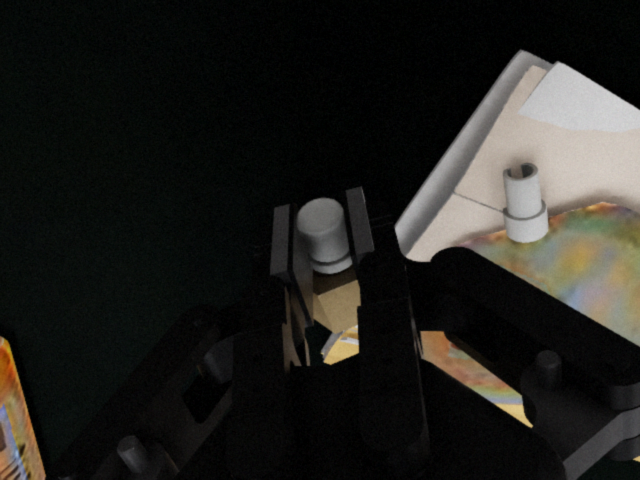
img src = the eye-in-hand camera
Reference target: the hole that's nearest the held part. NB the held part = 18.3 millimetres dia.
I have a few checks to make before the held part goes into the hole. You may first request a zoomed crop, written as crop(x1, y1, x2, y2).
crop(280, 190, 410, 320)
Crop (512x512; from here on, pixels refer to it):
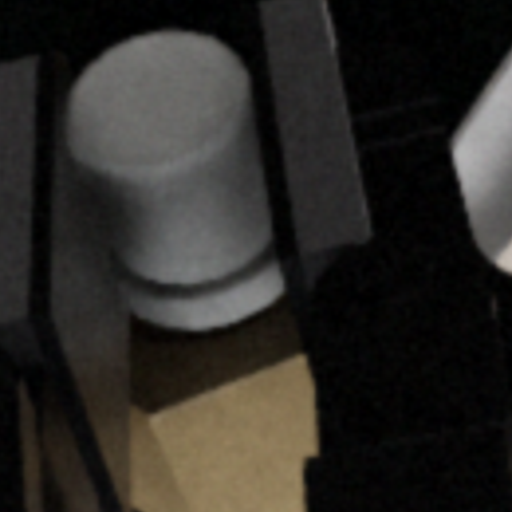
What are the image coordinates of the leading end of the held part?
(208, 241)
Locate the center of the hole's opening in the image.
(195, 235)
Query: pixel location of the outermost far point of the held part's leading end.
(176, 163)
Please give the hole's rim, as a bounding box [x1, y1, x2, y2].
[71, 133, 322, 343]
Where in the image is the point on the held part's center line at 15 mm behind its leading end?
(166, 130)
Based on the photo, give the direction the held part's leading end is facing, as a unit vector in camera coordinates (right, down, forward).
[0.24, 0.60, 0.77]
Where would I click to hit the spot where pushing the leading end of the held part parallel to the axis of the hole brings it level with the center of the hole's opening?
(215, 260)
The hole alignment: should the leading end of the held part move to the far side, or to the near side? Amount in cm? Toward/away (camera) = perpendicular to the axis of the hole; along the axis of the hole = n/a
far side, 0.34 cm
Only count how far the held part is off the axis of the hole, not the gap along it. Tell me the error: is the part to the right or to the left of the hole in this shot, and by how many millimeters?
To the right, 0.8 millimeters
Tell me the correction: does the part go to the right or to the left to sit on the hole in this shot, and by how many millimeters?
To the left, 0.8 millimeters
